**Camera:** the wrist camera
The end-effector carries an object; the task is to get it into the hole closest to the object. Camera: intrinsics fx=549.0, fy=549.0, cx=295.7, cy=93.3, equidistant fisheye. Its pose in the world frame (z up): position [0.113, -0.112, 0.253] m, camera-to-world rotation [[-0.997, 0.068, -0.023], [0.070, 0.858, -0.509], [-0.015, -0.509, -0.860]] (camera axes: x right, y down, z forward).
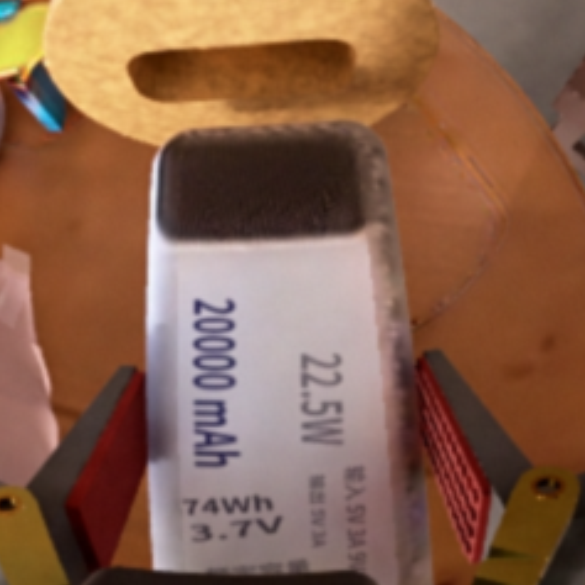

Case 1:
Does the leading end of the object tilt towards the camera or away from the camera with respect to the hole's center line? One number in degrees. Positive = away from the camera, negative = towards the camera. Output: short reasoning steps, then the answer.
If it were straight, the object would be seen about 64° from end-on
It's seen about 63° from end-on
Its tail end leans 64 - 63 = 1° towards the camera, so its leading end points away from the camera
Final answer: +1
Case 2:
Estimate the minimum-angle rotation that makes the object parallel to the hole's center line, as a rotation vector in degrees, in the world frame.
[-1, 0, 1]
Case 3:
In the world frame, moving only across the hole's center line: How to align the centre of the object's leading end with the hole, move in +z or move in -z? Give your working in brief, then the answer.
Move right ≈ -7.9 mm, along [-1.00, 0.00, -0.06]
Move away from the camera ≈ -10.2 mm, along [0.06, 0.00, -1.00]
z: -7.9 × -0.06 + -10.2 × -1.0 = 10.7 mm
Final answer: +z
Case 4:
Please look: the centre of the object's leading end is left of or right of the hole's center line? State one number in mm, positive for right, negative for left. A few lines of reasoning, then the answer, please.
Leading end at (269, 136), hole at (241, 73)
Gap along the axis ≈ 17.6 mm
Pushed straight in, it lands at (266, 89)
Its miss has a component of 24.5 px right
Scale that way ≈ 3.09 px/mm
Offset = 24.5 / 3.09 = 7.9 mm
Final answer: +7.9
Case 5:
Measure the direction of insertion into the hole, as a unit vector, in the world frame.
[0.00, -1.00, 0.00]
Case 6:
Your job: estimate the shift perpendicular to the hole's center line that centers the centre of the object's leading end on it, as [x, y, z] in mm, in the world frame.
[7.3, 0.0, 10.7]
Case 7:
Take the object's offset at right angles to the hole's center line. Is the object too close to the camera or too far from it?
Too far
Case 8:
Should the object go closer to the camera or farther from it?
Closer
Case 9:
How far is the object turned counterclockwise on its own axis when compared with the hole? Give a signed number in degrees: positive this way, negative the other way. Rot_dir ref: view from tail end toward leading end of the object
0
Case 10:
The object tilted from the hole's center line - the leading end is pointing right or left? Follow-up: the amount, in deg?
Right, 1 degree
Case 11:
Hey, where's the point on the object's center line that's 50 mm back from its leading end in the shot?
(276, 293)
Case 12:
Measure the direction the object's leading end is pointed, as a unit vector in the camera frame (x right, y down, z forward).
[-0.06, -0.85, 0.52]
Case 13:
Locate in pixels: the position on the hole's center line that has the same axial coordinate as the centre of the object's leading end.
(243, 122)
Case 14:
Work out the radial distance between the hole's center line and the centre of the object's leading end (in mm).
13.0 mm
